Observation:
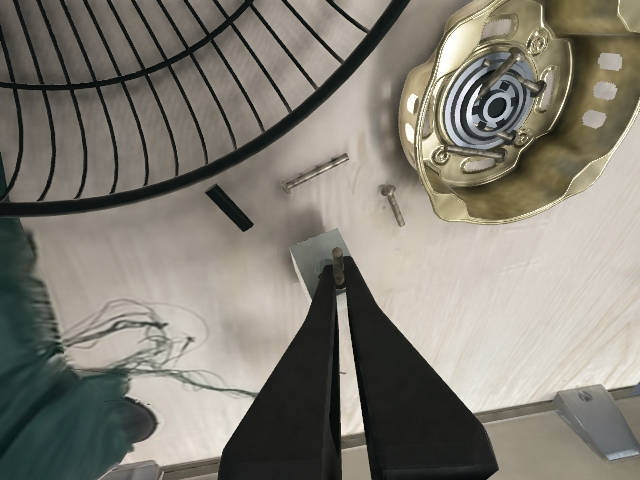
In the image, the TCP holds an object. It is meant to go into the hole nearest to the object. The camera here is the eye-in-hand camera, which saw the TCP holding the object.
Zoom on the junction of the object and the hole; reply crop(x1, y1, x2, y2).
crop(280, 240, 380, 340)
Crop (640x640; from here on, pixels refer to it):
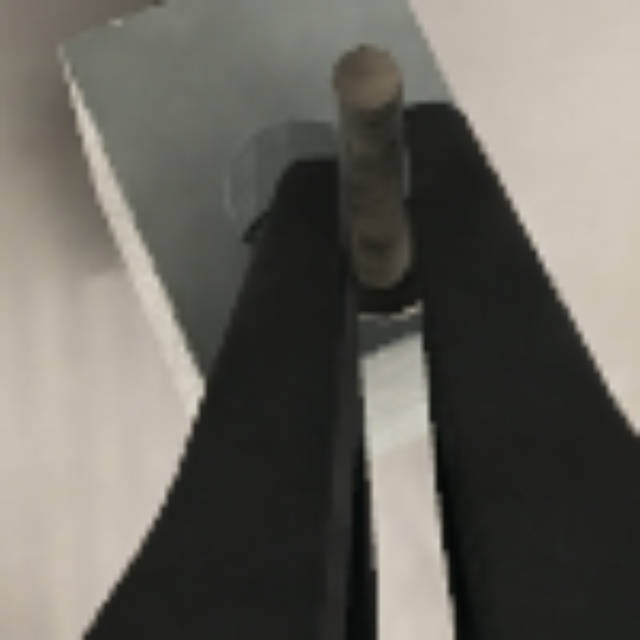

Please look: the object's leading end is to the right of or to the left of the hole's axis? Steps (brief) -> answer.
Leading end at [380, 273], hole at [301, 191]
Gap along the axis ≈ 4.1 mm
Pushed straight in, it lands at [378, 290]
Its miss has a component of 82.6 px right
Scale that way ≈ 14.62 px/mm
Offset = 82.6 / 14.62 = 5.6 mm
Answer: right

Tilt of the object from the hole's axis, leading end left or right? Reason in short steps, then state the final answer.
Leading end at [380, 273]
30 mm back along its center line: [367, 95]
If it were straight, that would be at [400, 113]
The difference has a component of 33.6 px left
At about 18.73 px/mm, that's 33.6 / 18.73 = 1.8 mm
Its back end leans asin(1.8 / 30) = 3° that way, so its leading end points right
Answer: right

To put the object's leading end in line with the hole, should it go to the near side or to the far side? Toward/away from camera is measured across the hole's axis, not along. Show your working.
Leading end at [380, 273], hole at [301, 191]
Gap along the axis ≈ 4.1 mm
Pushed straight in, it lands at [378, 290]
Its miss has a component of 93.5 px to the near side
Scale that way ≈ 14.03 px/mm
Offset = 93.5 / 14.03 = 6.7 mm
Answer: far side
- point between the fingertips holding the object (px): [378, 196]
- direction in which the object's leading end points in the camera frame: [0.07, 0.43, 0.90]
